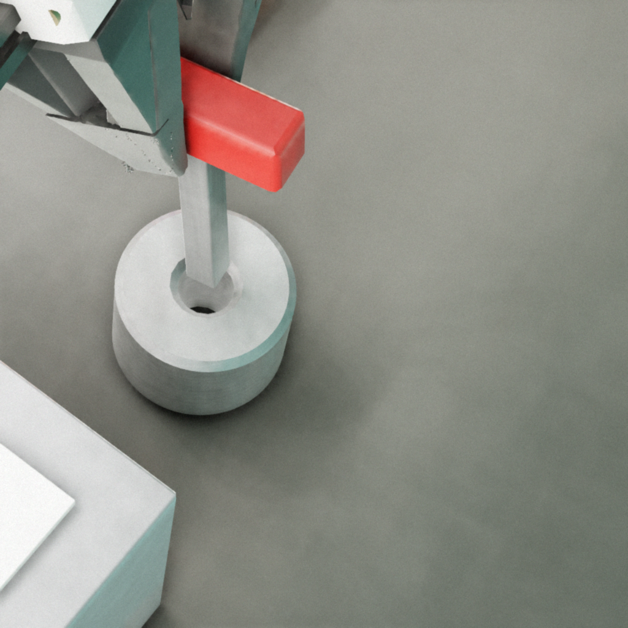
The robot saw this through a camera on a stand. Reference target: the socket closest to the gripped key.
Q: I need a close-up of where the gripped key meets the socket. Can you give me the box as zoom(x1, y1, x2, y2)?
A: zoom(140, 220, 300, 380)
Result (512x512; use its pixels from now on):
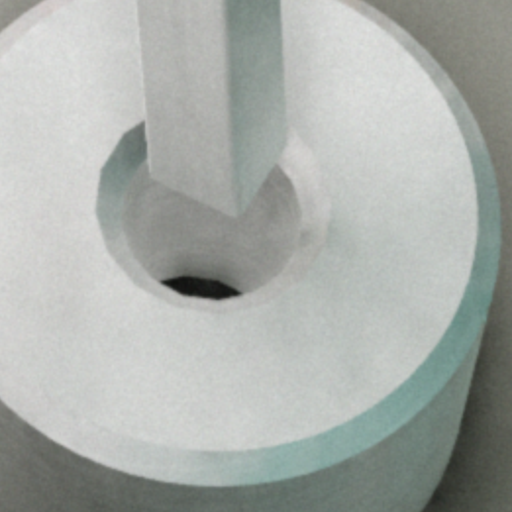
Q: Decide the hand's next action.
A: Swing the gripped key's top 6° right and 5° closer to the camera, pivoting on its leading end. Then slide it straight in.
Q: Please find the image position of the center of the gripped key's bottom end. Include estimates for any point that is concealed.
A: [218, 161]
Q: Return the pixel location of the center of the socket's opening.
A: [213, 206]
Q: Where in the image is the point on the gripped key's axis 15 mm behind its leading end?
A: [211, 56]
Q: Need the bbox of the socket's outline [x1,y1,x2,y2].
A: [105, 108, 321, 304]
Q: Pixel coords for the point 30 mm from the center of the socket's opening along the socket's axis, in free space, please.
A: [240, 28]
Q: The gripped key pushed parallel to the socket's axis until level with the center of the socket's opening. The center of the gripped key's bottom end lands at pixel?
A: [214, 187]
